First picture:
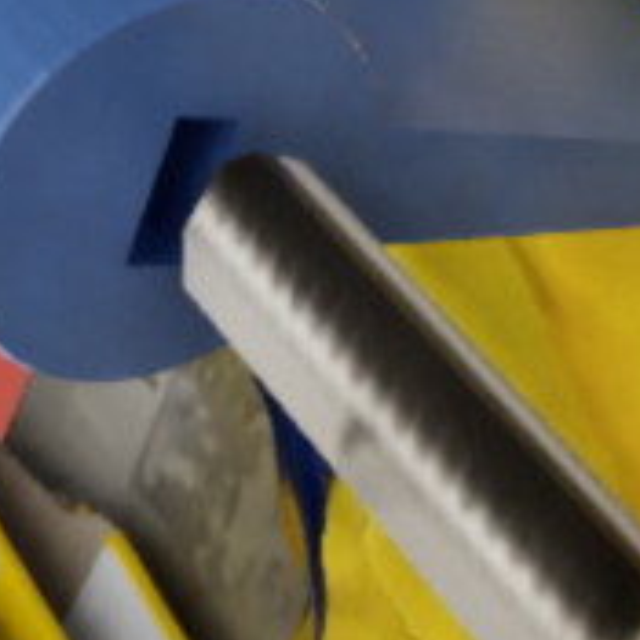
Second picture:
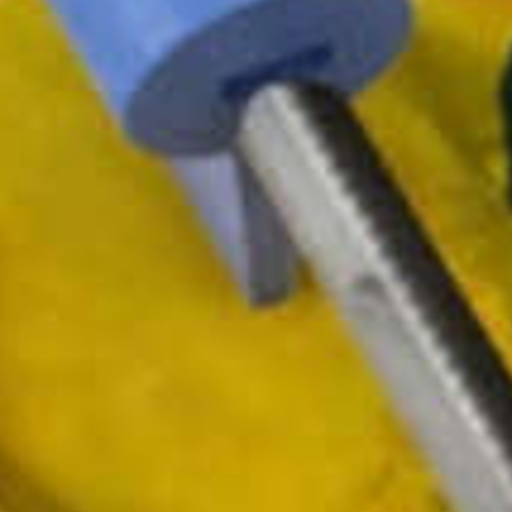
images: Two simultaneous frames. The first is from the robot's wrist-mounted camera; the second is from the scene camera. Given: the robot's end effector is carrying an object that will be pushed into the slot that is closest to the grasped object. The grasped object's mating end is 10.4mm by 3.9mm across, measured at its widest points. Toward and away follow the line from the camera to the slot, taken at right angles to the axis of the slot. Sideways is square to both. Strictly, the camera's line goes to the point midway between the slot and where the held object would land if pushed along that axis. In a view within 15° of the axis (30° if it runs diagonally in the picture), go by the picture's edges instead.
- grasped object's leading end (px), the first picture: (225, 202)
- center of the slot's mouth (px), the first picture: (181, 192)
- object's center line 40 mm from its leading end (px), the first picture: (556, 580)
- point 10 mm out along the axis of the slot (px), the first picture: (261, 274)
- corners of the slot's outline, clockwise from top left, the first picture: (177, 117), (239, 118), (186, 264), (123, 266)
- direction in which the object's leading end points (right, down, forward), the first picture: [-0.62, -0.48, 0.62]
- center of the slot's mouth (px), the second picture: (276, 72)
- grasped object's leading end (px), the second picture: (278, 95)
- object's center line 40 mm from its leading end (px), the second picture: (480, 435)
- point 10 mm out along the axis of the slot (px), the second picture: (327, 158)
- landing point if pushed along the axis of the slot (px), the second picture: (273, 88)
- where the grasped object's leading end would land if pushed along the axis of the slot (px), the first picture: (219, 196)

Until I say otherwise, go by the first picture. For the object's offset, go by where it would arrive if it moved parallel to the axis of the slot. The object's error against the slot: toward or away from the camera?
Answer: Away

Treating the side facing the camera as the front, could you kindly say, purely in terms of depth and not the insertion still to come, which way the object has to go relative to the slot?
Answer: Toward the front

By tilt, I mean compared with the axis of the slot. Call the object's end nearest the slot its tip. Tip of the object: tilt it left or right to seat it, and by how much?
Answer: Left by 2°

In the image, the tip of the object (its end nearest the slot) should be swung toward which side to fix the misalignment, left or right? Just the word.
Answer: left

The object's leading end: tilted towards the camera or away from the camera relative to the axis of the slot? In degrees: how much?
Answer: away, 2 deg

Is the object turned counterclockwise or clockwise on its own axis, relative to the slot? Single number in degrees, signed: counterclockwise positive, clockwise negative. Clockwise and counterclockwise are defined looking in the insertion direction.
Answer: -8

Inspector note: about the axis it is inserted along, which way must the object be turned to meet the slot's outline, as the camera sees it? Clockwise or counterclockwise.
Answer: counterclockwise

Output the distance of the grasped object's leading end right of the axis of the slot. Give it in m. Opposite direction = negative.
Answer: 0.0015
